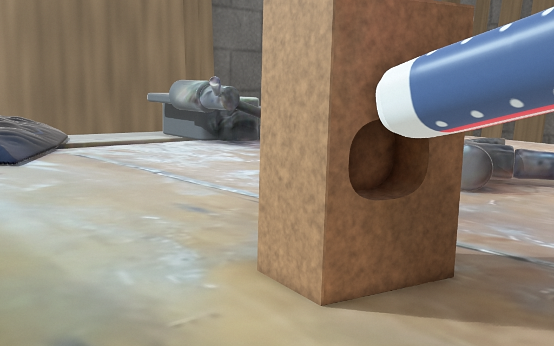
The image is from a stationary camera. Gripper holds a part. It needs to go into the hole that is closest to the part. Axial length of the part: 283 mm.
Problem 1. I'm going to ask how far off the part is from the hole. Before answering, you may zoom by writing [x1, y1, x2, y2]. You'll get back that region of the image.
[224, 0, 554, 330]
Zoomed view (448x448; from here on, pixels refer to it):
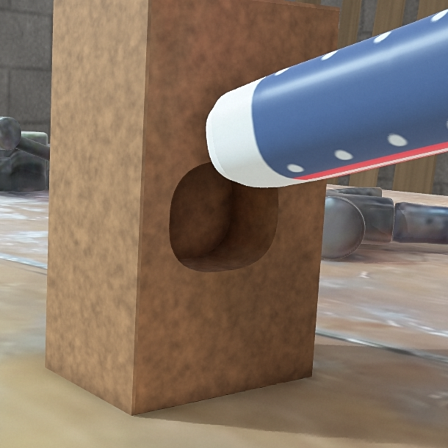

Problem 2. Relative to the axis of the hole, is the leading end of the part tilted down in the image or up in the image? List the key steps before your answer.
Leading end at x=246, y=143
30 mm back along its center line: x=356, y=110
If it were straight, that would be at x=355, y=151
The difference has a component of 41.0 px up in the image
At about 5.19 px/mm, that's 41.0 / 5.19 = 7.9 mm
Its tail end leans asin(7.9 / 30) = 15° that way, so its leading end points down in the image
=> Down

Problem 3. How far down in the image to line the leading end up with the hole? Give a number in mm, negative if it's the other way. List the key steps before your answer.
Leading end at x=246, y=143, hole at x=226, y=216
Gap along the axis ≈ 9.8 mm
Pushed straight in, it lands at x=216, y=140
Its miss has a component of 73.6 px up in the image
Scale that way ≈ 4.21 px/mm
Offset = 73.6 / 4.21 = 17.5 mm
=> 17.5

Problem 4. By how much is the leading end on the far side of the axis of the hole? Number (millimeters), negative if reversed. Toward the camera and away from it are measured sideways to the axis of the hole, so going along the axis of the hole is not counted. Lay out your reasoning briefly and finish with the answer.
Leading end at x=246, y=143, hole at x=226, y=216
Gap along the axis ≈ 9.8 mm
Pushed straight in, it lands at x=216, y=140
Its miss has a component of 20.4 px toward the camera
Scale that way ≈ 3.13 px/mm
Offset = 20.4 / 3.13 = 6.5 mm
=> -6.5
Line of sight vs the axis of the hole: 43°
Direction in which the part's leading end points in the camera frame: [-0.54, 0.12, 0.83]
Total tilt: 15°
